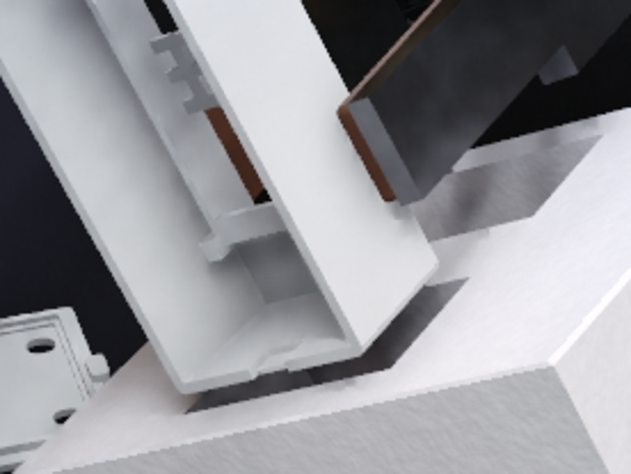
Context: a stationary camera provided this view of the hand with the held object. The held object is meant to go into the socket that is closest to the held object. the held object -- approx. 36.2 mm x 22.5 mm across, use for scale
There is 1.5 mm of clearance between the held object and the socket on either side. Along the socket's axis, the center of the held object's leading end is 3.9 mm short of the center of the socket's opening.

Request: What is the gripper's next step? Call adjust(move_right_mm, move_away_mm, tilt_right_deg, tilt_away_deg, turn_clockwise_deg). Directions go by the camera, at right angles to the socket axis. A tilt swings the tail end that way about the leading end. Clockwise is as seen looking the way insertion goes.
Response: adjust(1.1, 4.4, 0, -1, -2)
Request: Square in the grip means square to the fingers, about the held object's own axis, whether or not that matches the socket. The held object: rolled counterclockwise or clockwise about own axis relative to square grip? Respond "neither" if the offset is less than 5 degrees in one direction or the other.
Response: Clockwise
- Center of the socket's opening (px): [329, 345]
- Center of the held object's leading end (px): [314, 333]
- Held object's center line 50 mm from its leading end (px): [144, 21]
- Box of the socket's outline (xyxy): [182, 274, 477, 414]
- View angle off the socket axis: 73 degrees
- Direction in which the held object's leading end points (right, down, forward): [0.45, 0.83, 0.31]
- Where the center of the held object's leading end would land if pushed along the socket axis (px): [327, 357]
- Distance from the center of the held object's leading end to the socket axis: 4.6 mm
